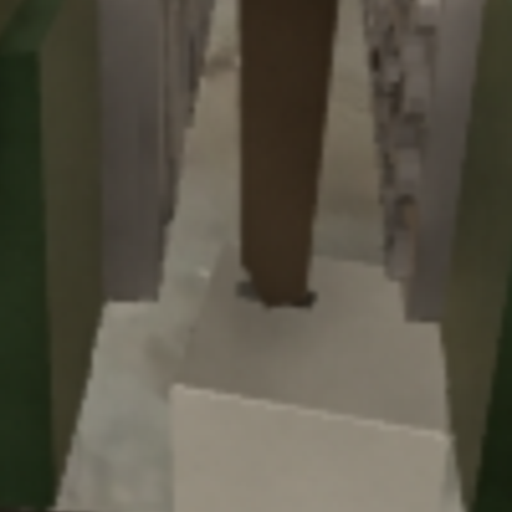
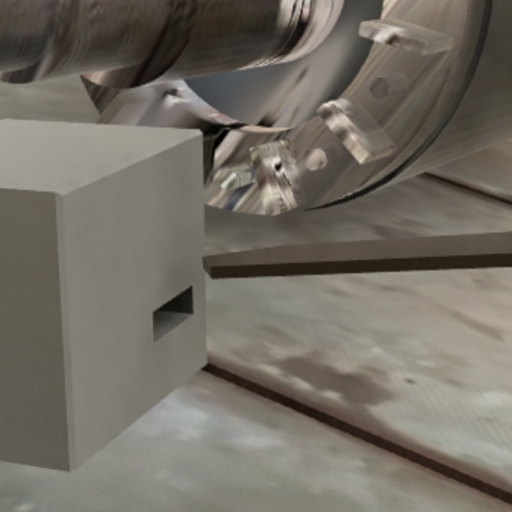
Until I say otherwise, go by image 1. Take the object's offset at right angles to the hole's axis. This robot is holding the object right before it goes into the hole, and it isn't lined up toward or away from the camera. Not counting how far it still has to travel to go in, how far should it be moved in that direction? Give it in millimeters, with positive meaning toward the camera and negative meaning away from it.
-7.2 mm
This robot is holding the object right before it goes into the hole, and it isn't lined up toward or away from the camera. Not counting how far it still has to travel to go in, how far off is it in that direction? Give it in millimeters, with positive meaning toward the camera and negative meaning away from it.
+7.2 mm
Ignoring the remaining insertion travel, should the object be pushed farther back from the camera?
Yes.
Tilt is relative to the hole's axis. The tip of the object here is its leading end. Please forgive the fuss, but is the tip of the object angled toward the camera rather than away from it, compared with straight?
No
